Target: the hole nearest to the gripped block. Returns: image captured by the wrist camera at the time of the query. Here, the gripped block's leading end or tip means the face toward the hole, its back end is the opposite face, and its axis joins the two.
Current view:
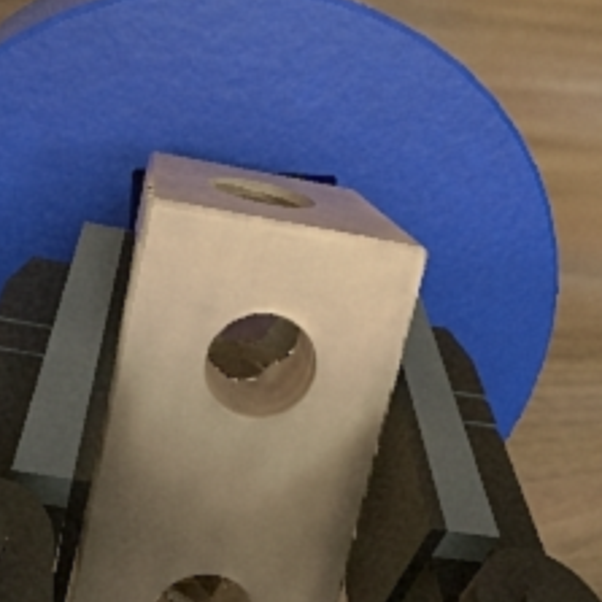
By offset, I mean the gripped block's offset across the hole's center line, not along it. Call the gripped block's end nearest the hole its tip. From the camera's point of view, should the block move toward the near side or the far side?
Toward the far side.

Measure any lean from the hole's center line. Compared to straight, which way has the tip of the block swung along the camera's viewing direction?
Away from the camera

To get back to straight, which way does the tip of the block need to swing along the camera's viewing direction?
Toward the camera

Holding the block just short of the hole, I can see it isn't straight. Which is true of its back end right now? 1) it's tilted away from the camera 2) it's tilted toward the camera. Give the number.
2

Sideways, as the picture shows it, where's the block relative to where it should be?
Too far left

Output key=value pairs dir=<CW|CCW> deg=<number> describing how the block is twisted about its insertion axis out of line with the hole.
dir=CW deg=8
